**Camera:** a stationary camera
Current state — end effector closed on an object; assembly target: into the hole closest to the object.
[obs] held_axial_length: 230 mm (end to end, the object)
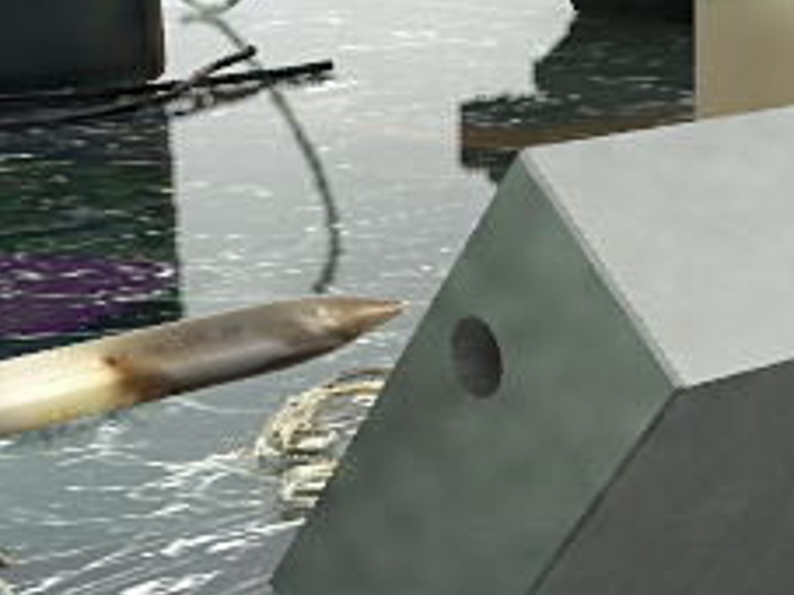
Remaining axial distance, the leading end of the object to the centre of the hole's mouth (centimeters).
0.53 cm

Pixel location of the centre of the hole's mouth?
(476, 357)

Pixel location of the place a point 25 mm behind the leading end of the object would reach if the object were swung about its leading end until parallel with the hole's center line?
(99, 370)

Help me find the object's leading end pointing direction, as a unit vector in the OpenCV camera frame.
[0.85, -0.23, 0.47]

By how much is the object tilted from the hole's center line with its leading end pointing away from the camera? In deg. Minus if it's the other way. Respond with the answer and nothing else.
-12

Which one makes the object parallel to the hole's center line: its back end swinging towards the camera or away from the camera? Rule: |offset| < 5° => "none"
Towards

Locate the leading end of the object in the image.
(399, 307)

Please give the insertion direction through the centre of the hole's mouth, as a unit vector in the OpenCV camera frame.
[0.74, -0.21, 0.64]

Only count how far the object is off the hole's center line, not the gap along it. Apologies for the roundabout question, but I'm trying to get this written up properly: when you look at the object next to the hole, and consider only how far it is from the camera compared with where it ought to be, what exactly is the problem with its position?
It's too far from the camera

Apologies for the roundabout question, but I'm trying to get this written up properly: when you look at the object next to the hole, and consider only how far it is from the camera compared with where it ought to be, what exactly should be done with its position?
Move it closer to the camera

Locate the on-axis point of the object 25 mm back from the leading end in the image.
(73, 379)

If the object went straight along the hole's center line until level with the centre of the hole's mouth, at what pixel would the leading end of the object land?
(456, 295)

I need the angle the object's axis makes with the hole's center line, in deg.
12°
